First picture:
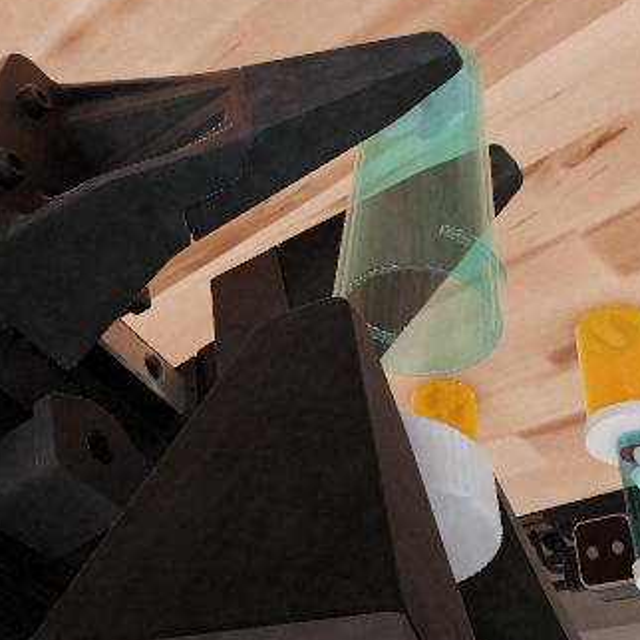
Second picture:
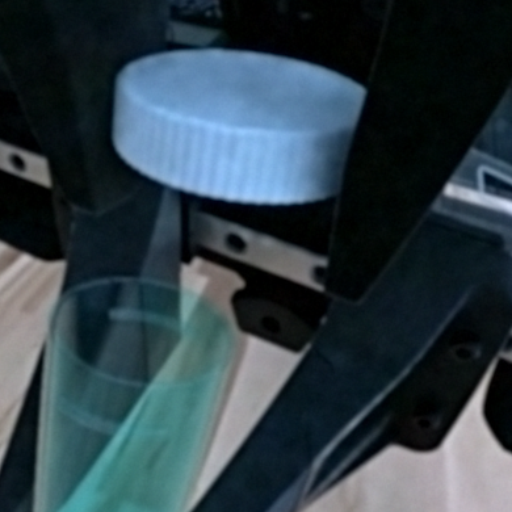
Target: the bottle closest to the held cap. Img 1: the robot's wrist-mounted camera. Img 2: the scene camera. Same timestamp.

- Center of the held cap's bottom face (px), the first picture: (363,481)
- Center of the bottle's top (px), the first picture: (415,326)
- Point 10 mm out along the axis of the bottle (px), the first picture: (411,390)
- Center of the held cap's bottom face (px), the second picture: (241,144)
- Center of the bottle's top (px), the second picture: (143,324)
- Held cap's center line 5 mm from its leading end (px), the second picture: (246,98)
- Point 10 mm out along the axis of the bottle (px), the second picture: (156,253)
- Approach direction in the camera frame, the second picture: [-0.14, 0.91, 0.39]
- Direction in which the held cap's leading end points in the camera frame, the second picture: [-0.04, 0.89, 0.45]
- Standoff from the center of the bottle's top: 24.8 mm
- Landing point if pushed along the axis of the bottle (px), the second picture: (196,340)
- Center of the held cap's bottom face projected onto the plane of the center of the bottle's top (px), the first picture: (381,298)

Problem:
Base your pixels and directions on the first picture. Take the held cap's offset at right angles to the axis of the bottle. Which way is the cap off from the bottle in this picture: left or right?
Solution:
left

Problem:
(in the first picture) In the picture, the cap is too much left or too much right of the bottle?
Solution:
Too much left

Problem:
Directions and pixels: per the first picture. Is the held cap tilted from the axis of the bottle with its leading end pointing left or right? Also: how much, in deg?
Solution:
Left, 7°

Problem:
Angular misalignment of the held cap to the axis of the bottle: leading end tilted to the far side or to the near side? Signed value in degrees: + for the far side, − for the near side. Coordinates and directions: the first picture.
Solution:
0

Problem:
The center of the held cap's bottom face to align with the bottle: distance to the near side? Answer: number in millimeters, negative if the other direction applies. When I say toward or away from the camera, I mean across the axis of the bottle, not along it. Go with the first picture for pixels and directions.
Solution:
-4.8

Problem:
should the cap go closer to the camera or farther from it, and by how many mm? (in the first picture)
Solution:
farther from the camera, 4.8 mm

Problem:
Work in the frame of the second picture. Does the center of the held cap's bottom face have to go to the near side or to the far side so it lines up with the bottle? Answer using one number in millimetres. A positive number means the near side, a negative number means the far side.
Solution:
-0.9

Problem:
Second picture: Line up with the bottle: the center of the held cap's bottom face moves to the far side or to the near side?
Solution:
Far side

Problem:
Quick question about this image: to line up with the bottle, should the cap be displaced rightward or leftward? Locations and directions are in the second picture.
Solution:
It should be displaced leftward.

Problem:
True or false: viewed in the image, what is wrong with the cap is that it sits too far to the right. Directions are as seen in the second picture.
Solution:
True

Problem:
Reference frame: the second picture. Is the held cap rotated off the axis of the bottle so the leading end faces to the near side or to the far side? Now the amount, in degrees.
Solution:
Far side, 4°
